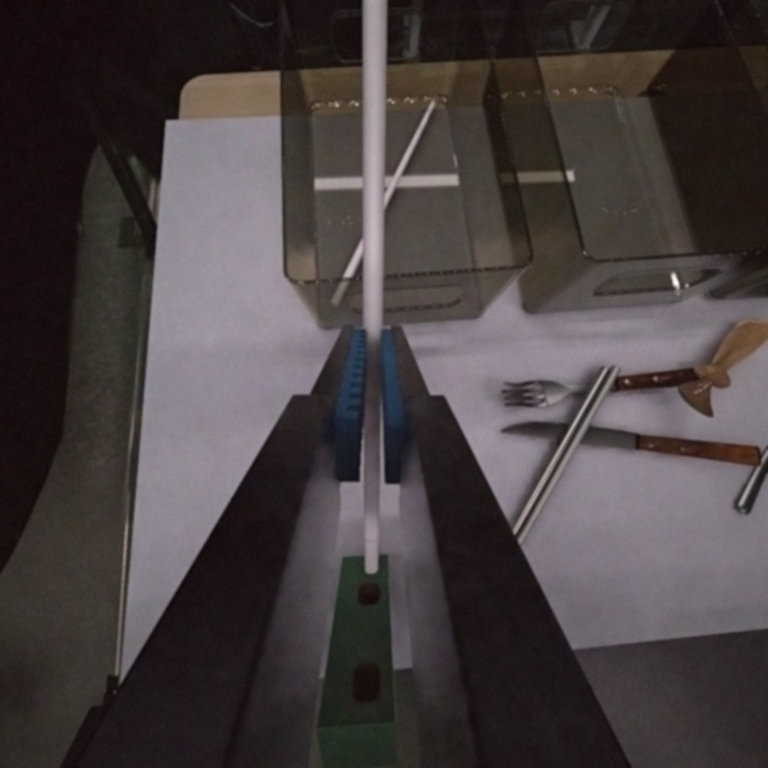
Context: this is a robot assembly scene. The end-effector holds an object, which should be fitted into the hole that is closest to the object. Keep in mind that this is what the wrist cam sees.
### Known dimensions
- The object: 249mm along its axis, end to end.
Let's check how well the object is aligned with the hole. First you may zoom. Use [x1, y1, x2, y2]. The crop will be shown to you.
[320, 490, 450, 620]
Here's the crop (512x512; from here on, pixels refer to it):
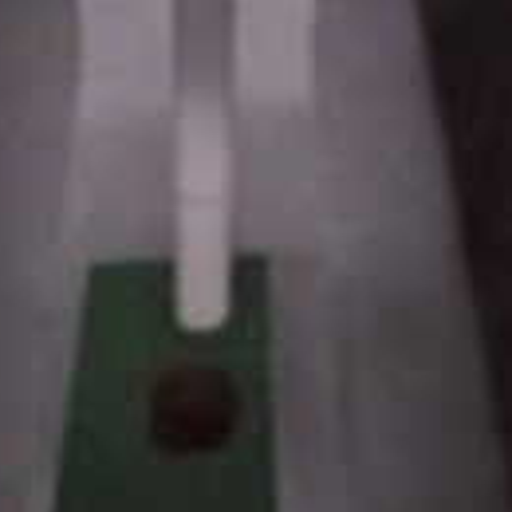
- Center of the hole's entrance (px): (193, 408)
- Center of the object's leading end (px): (202, 304)
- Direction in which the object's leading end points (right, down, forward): [-0.02, 0.91, 0.42]
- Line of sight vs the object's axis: 30°
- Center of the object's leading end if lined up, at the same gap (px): (184, 295)
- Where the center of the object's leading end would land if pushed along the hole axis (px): (211, 418)
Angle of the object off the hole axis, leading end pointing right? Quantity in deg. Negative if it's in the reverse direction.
-3
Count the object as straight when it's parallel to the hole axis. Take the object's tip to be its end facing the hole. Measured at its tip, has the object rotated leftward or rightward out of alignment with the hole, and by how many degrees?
Leftward, 3°
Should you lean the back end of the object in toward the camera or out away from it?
away
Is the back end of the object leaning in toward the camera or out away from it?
toward
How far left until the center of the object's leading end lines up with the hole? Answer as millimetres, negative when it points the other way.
2.3
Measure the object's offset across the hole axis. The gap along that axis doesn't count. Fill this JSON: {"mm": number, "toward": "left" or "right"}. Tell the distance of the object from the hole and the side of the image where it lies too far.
{"mm": 2.3, "toward": "right"}
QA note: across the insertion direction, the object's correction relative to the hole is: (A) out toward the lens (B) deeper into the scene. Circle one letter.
B
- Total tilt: 12°
